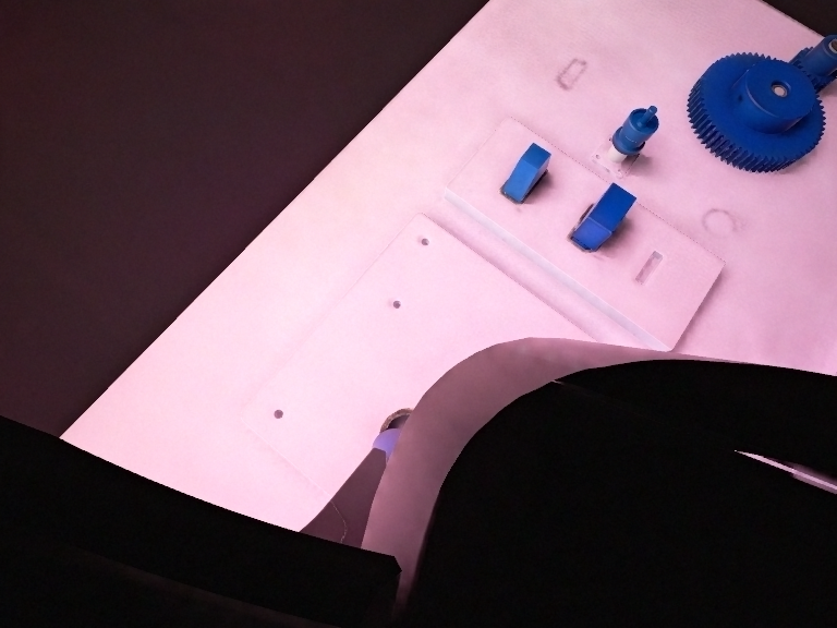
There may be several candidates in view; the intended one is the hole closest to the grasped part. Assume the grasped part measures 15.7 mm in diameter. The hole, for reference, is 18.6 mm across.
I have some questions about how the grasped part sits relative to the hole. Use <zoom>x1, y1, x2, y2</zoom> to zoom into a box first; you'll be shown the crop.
<zoom>330, 380, 460, 510</zoom>
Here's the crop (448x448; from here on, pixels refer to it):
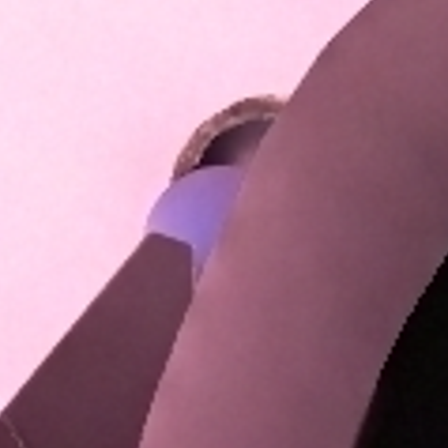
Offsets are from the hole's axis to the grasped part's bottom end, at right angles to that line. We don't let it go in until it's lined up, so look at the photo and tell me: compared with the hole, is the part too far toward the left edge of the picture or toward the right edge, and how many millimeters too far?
Toward the left edge, 5.6 mm
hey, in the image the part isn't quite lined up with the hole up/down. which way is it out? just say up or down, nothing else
down
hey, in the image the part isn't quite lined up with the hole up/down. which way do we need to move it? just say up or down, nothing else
up
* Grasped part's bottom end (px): (219, 240)
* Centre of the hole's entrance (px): (271, 202)
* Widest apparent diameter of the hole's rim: 179 px
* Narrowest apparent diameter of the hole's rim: 170 px
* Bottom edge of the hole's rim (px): (271, 293)
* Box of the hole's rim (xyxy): [186, 115, 356, 292]
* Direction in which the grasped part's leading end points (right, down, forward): [-0.13, -0.02, 0.99]
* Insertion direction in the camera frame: [-0.06, 0.27, 0.96]
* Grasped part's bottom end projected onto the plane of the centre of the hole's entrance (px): (219, 239)
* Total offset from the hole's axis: 6.8 mm
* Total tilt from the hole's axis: 17.3 deg
